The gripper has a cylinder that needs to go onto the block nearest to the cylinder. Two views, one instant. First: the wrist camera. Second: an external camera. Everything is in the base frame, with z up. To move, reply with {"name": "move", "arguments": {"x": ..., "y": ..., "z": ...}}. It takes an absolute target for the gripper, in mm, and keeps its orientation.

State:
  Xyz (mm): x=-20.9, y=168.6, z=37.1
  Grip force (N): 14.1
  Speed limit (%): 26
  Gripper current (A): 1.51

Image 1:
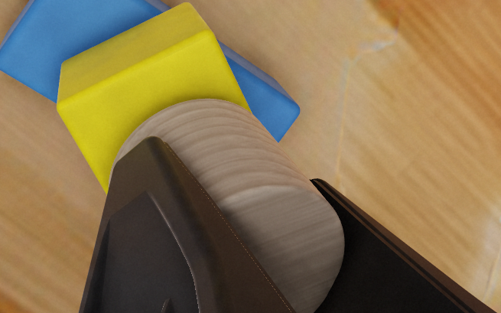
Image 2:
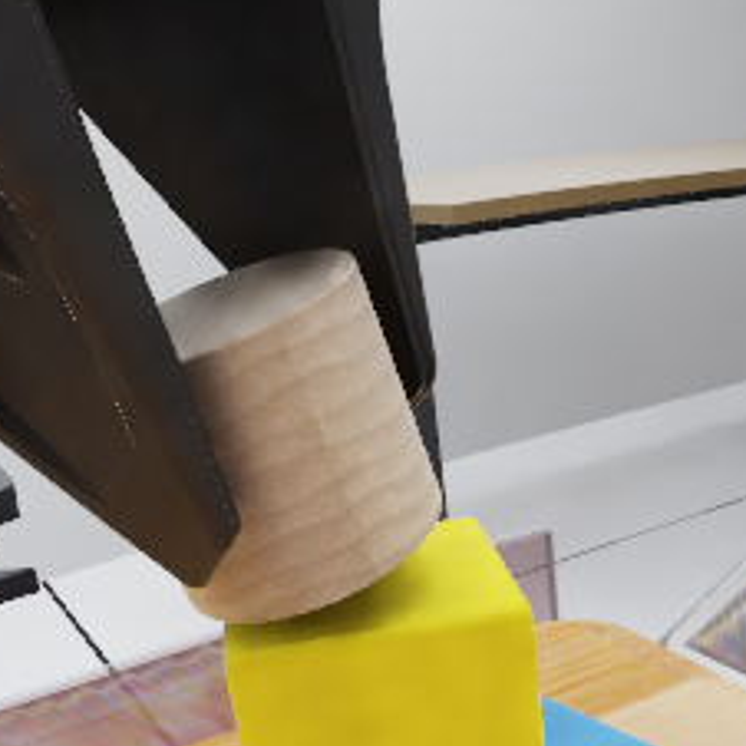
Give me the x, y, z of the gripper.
x=-20.9, y=168.6, z=37.1
